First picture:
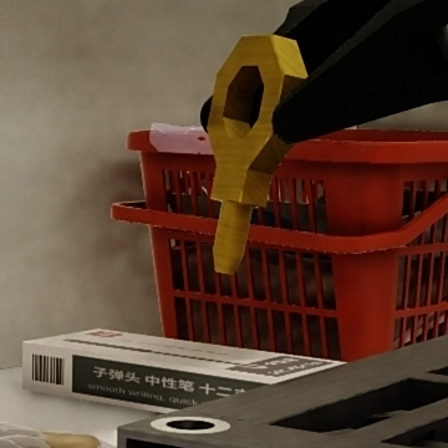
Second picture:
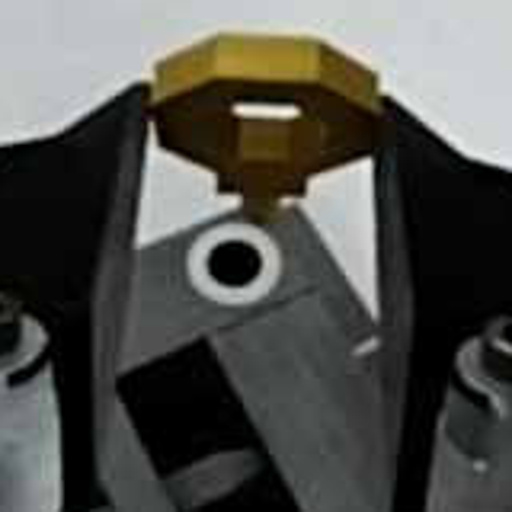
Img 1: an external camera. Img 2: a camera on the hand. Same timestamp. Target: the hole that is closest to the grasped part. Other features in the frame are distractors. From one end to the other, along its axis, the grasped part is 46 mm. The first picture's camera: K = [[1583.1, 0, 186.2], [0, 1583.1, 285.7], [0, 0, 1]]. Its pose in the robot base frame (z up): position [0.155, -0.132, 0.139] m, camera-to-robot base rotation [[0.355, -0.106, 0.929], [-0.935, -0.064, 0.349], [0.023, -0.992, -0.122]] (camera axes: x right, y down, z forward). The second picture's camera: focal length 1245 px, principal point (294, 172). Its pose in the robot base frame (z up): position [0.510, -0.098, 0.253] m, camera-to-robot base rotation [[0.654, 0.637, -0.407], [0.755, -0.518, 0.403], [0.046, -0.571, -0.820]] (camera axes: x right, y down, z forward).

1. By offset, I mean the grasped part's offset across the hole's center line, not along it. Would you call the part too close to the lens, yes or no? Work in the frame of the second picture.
Yes
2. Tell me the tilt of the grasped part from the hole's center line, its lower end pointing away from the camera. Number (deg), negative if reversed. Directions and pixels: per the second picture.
11
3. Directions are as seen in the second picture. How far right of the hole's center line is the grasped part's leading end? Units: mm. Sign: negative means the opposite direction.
3.8
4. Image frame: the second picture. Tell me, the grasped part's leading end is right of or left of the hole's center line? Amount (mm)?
3.8 mm right
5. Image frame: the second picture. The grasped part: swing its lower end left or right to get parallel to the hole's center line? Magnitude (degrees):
0 degrees
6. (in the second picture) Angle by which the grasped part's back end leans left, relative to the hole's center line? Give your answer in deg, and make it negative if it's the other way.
0
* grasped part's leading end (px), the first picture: (224, 273)
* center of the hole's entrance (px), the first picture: (190, 424)
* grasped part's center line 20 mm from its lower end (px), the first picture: (244, 170)
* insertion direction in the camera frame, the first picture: [-0.02, 0.99, 0.12]
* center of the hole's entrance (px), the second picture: (234, 263)
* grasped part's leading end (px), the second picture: (260, 215)
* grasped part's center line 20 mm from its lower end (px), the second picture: (263, 156)
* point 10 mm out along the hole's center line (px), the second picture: (234, 231)
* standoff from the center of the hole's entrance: 28.0 mm
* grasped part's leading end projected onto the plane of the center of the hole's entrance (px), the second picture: (256, 310)
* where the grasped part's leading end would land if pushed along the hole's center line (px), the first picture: (220, 417)
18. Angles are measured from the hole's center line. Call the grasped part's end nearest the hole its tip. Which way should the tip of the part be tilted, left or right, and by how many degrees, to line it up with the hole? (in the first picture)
Right, 9 degrees
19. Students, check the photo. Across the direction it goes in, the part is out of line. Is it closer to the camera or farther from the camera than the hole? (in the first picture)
Farther
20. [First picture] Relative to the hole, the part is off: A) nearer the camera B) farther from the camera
B
